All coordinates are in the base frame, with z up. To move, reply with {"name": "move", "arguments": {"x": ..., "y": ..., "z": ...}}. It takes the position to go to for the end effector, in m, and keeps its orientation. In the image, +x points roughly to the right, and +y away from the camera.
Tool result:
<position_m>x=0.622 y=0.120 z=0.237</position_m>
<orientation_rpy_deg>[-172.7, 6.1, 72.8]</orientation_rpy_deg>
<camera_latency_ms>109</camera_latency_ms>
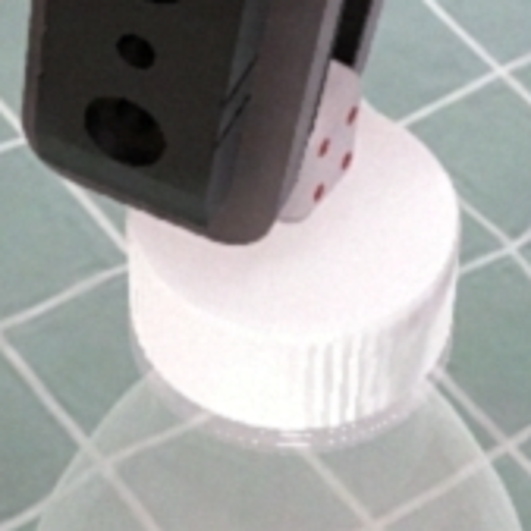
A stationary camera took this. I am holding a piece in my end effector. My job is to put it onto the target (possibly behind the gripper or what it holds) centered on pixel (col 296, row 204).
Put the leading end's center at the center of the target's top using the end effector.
{"name": "move", "arguments": {"x": 0.624, "y": 0.121, "z": 0.233}}
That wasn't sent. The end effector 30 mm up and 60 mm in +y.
{"name": "move", "arguments": {"x": 0.622, "y": 0.180, "z": 0.267}}
